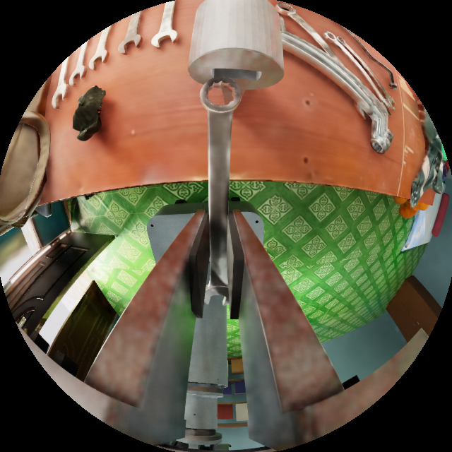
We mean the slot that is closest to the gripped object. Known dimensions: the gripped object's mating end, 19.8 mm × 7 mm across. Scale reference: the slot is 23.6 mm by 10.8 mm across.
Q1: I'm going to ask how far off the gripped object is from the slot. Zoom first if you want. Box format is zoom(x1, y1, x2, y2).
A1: zoom(110, 0, 300, 190)
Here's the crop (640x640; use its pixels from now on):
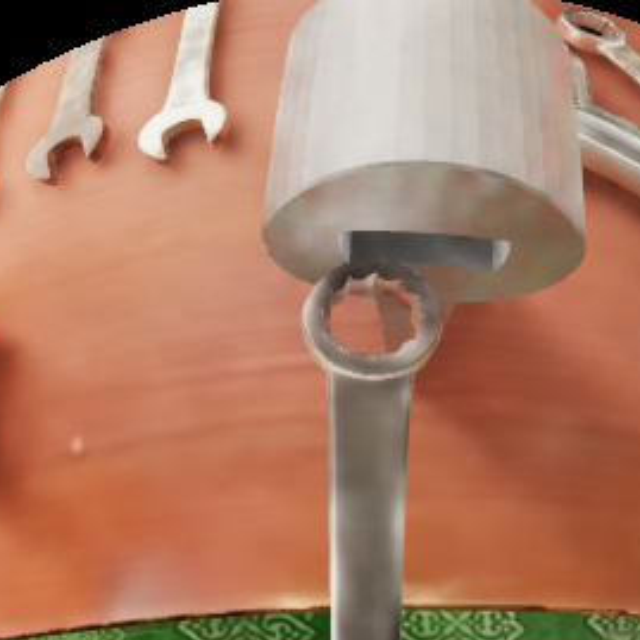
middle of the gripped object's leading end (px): (373, 265)
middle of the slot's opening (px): (423, 249)
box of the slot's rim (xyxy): [336, 231, 514, 271]
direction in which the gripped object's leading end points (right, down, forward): [0.02, -0.90, -0.44]
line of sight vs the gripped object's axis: 64°
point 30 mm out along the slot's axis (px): (417, 433)
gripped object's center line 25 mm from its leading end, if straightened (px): (367, 415)
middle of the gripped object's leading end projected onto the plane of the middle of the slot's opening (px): (374, 254)
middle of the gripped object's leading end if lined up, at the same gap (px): (423, 260)

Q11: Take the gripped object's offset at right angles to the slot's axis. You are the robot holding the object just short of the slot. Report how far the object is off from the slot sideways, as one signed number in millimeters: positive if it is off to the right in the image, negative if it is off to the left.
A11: -7 mm

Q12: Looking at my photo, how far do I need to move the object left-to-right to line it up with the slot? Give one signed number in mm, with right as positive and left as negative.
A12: +7 mm

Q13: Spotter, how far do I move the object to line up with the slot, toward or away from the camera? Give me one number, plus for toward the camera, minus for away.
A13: +2 mm

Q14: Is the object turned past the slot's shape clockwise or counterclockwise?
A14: clockwise

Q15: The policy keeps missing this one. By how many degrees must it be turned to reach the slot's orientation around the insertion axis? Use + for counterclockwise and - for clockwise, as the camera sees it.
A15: 5°
